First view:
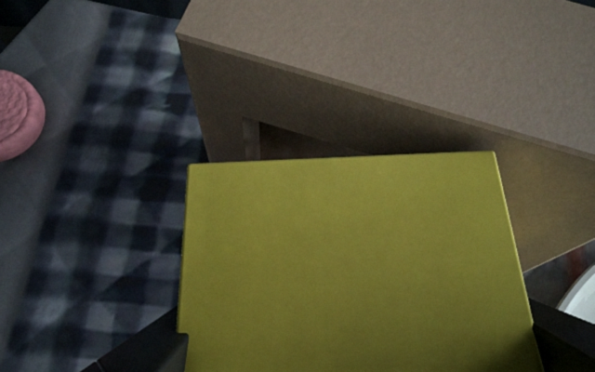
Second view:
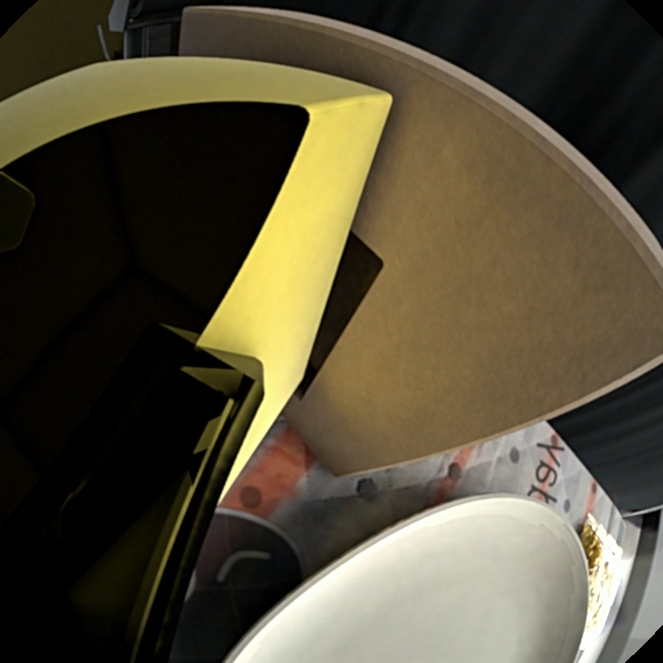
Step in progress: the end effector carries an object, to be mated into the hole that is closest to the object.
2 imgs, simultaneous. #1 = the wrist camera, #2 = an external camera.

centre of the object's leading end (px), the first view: (334, 213)
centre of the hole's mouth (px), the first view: (346, 200)
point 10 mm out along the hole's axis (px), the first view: (336, 232)
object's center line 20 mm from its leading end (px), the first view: (340, 295)
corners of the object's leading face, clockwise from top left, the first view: (186, 162), (495, 148), (429, 246), (233, 254)
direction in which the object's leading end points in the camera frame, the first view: [-0.03, -0.91, 0.42]
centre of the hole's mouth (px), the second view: (245, 266)
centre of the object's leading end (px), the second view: (193, 221)
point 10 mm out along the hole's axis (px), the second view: (209, 283)
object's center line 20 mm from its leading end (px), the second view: (108, 287)
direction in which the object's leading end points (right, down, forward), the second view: [0.45, -0.67, 0.59]
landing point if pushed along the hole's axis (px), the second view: (244, 202)
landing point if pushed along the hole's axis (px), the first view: (346, 173)

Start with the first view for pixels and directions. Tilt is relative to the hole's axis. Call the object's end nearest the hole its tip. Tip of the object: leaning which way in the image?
Left

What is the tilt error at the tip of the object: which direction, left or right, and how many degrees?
Left, 19°

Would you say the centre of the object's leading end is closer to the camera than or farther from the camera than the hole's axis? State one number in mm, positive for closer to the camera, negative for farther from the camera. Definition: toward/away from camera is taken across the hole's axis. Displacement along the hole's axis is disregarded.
+17.5

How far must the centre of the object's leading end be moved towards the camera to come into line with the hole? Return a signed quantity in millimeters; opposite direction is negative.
-17.5

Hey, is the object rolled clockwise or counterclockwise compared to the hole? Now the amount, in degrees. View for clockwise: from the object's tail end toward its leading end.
5° counterclockwise

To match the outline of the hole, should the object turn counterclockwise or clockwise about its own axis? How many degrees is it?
5° clockwise

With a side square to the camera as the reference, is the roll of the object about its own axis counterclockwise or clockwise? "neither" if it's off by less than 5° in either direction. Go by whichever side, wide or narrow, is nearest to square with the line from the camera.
neither

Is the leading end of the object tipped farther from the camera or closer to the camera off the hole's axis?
farther

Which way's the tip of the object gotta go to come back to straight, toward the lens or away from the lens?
Toward
